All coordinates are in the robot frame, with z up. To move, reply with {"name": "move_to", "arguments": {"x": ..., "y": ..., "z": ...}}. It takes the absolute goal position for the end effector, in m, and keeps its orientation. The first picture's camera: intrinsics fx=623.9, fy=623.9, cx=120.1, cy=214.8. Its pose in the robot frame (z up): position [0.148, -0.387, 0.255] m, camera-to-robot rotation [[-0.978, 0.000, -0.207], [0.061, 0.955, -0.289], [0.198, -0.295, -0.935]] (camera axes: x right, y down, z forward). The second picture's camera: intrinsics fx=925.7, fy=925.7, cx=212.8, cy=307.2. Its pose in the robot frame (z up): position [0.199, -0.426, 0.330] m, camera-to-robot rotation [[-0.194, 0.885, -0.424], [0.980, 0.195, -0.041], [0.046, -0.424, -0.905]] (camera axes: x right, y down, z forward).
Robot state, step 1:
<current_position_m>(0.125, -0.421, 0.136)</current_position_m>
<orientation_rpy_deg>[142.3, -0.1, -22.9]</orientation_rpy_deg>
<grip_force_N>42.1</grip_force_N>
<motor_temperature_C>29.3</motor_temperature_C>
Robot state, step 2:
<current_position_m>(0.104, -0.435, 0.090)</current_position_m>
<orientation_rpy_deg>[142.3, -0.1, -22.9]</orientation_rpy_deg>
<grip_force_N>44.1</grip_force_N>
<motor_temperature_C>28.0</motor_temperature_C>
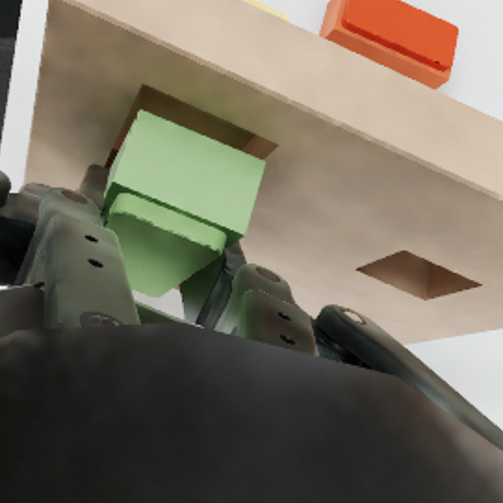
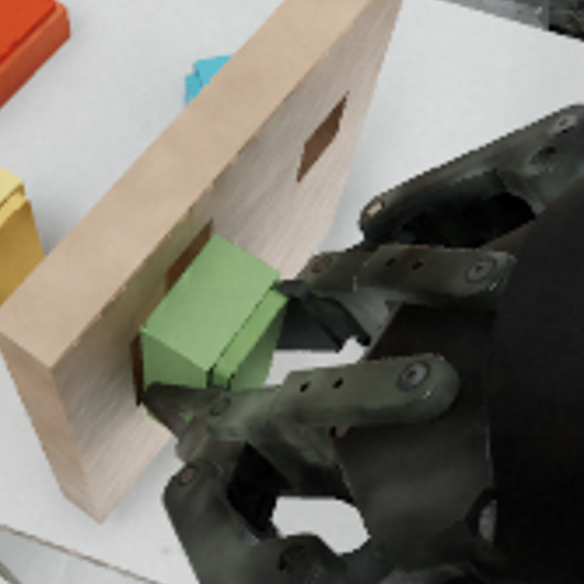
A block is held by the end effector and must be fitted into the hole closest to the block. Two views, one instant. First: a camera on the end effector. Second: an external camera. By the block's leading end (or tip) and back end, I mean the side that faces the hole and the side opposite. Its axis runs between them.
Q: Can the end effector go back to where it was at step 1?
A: {"name": "move_to", "arguments": {"x": 0.125, "y": -0.421, "z": 0.136}}
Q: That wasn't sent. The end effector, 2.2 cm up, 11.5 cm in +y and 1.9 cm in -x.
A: {"name": "move_to", "arguments": {"x": 0.085, "y": -0.320, "z": 0.112}}
